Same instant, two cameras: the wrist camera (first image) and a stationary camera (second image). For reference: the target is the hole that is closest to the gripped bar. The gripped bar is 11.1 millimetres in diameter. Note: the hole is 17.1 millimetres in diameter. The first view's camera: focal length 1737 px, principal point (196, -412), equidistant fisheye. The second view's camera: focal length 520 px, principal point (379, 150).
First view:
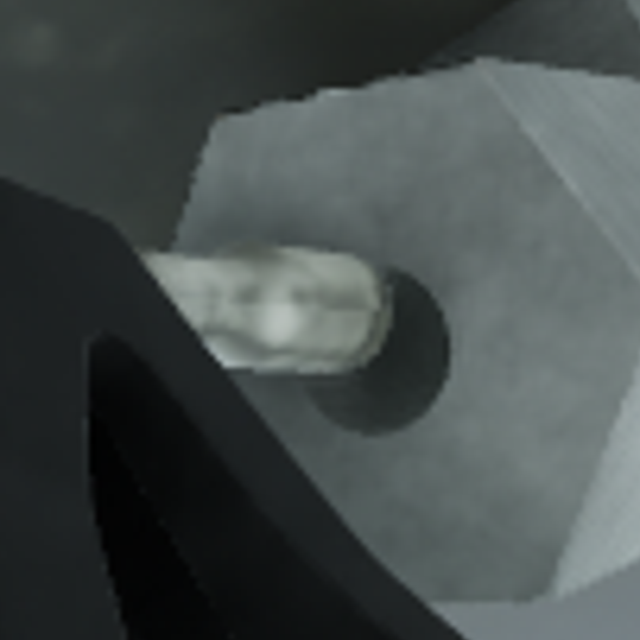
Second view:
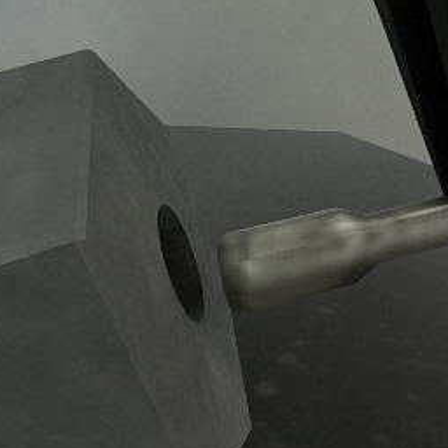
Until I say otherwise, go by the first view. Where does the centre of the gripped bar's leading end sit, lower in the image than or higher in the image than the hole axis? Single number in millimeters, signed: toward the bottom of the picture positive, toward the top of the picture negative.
-4

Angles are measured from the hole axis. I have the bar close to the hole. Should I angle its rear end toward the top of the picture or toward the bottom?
Bottom

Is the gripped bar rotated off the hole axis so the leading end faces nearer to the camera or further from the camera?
nearer

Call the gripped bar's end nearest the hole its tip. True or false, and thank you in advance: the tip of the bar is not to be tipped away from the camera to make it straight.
False

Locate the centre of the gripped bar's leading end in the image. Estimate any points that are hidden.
(348, 313)

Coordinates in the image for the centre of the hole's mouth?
(370, 349)

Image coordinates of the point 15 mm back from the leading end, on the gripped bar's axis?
(251, 305)

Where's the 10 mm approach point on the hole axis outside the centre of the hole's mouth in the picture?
(316, 356)

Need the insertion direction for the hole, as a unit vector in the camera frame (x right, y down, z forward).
[0.58, 0.30, 0.76]

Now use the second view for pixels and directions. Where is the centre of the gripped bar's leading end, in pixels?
(223, 275)

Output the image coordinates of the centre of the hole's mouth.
(182, 262)

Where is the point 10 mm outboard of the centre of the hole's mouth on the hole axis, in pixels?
(252, 238)

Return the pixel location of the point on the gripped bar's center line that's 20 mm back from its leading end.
(364, 240)

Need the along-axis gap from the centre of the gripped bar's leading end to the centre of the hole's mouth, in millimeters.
5

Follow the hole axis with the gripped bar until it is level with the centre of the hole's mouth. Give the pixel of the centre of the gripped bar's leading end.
(187, 288)

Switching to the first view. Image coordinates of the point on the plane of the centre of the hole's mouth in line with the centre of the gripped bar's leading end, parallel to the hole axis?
(374, 310)

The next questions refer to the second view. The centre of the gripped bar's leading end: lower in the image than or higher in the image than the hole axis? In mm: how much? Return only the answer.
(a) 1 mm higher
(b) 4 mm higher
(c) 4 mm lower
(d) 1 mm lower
c

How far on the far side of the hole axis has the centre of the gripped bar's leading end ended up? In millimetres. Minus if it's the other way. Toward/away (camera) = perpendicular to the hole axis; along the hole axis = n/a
-1

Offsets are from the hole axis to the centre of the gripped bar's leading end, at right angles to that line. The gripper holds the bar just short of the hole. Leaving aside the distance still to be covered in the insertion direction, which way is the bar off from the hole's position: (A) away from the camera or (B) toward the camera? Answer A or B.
B

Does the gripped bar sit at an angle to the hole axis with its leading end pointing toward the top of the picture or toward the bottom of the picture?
up
